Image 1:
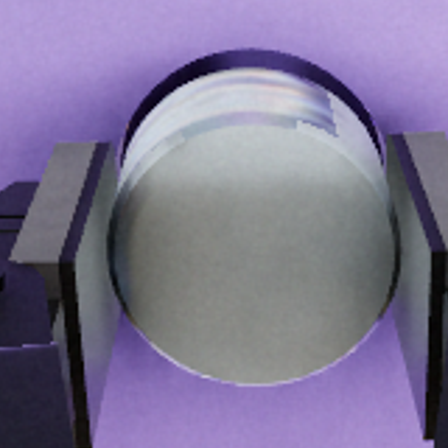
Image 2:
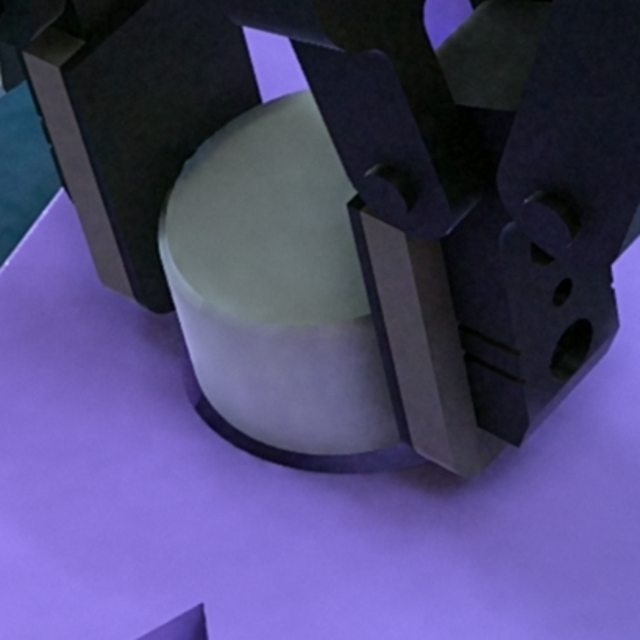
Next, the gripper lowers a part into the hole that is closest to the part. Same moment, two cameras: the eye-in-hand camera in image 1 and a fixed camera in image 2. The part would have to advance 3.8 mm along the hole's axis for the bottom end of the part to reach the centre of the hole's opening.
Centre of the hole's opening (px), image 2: (355, 351)
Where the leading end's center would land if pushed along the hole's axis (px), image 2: (354, 351)
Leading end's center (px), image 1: (252, 198)
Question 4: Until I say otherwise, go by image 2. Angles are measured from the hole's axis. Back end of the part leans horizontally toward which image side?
Left
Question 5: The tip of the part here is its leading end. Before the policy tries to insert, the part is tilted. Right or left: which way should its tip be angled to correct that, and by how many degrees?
Left, 7 degrees
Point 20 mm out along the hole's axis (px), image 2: (348, 198)
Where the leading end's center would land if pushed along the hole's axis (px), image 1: (252, 192)
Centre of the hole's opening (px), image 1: (253, 192)
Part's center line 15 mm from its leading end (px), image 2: (329, 223)
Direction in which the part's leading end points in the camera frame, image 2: [0.24, 0.67, 0.70]
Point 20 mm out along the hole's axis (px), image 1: (255, 228)
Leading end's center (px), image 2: (353, 323)
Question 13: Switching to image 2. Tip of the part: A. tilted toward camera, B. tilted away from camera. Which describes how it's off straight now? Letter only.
B
